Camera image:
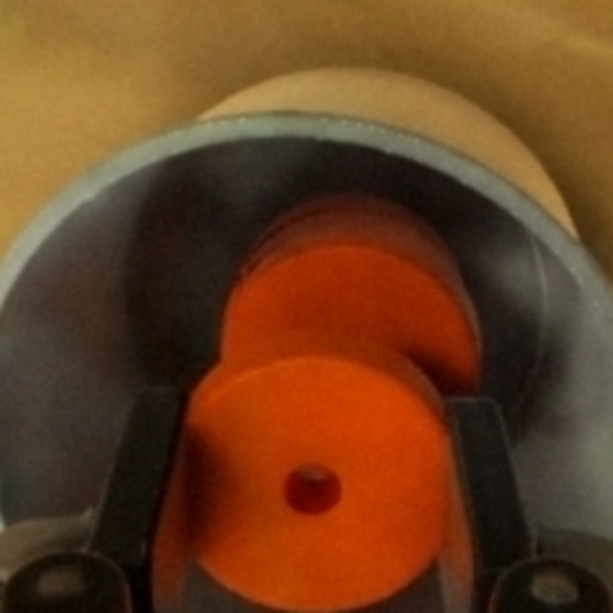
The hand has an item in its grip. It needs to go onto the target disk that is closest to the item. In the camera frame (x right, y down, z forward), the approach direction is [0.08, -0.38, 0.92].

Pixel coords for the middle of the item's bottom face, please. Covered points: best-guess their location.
(317, 454)
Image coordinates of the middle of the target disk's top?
(348, 369)
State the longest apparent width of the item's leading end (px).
278
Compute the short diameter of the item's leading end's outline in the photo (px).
246
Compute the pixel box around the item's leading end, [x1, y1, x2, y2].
[177, 326, 455, 573]
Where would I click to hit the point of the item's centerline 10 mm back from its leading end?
(315, 491)
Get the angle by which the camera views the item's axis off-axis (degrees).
28
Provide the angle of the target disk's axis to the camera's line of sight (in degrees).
25
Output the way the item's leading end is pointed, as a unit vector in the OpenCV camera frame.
[-0.03, -0.37, 0.93]
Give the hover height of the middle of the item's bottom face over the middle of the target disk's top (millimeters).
15.0
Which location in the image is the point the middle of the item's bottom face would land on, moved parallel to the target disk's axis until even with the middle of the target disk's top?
(331, 405)
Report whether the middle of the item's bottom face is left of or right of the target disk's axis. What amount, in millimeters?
1.0 mm left
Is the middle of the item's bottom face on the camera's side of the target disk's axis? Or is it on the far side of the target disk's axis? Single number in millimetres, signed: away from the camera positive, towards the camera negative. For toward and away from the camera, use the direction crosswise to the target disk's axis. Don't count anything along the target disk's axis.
6.4
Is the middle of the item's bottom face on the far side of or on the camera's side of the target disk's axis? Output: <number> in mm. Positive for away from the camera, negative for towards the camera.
6.4
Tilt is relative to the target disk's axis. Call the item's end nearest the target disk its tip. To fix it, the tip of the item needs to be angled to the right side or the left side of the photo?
It needs to be angled to the right side.
